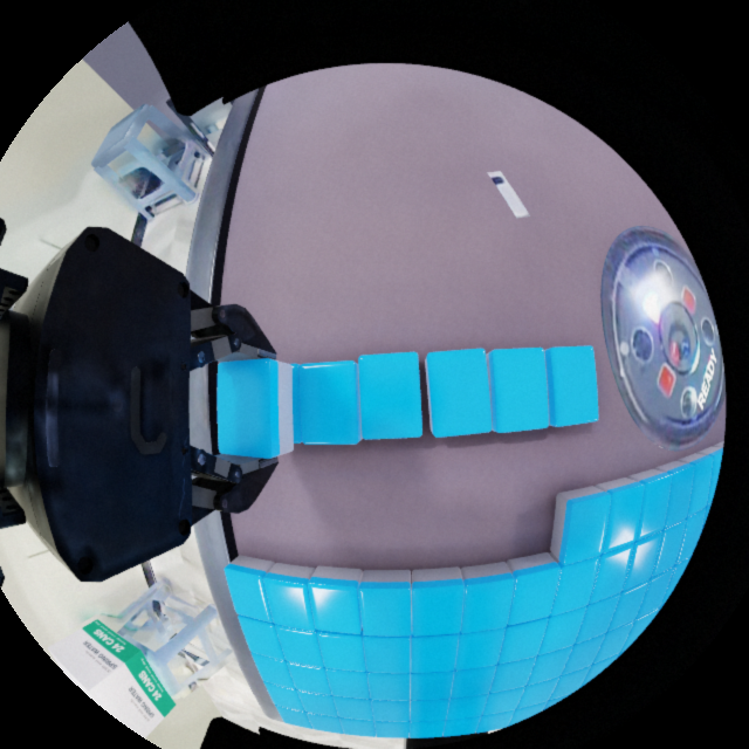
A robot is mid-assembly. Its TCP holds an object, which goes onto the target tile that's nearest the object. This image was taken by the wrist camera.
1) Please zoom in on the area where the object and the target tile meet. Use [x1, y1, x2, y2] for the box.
[200, 310, 370, 480]
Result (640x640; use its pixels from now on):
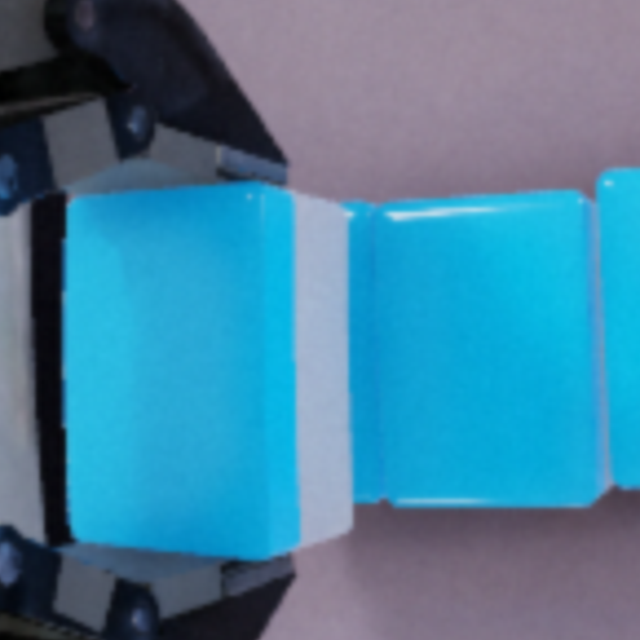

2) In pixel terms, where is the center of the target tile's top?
(275, 354)

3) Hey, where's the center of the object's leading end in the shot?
(252, 368)

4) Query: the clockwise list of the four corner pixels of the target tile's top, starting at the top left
(184, 211), (370, 199), (379, 505), (192, 499)

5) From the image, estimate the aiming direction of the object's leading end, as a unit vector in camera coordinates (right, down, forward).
[0.19, 0.09, 0.98]

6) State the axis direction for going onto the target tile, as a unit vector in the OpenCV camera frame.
[0.12, 0.08, 0.99]

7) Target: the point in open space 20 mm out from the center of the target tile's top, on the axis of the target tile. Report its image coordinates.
(220, 356)

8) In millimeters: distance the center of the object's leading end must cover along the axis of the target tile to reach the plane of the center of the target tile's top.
13 mm

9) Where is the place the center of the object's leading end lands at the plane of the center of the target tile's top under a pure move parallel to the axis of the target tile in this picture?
(286, 366)

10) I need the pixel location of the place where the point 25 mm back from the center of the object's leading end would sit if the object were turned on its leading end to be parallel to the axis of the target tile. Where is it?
(172, 373)

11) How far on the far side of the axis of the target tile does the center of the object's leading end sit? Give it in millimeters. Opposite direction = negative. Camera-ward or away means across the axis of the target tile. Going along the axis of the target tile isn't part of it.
-2

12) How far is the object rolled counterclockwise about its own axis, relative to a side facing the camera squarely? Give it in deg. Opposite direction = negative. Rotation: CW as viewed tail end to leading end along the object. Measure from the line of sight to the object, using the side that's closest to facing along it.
-1.3

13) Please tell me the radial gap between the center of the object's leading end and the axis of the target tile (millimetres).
3 mm
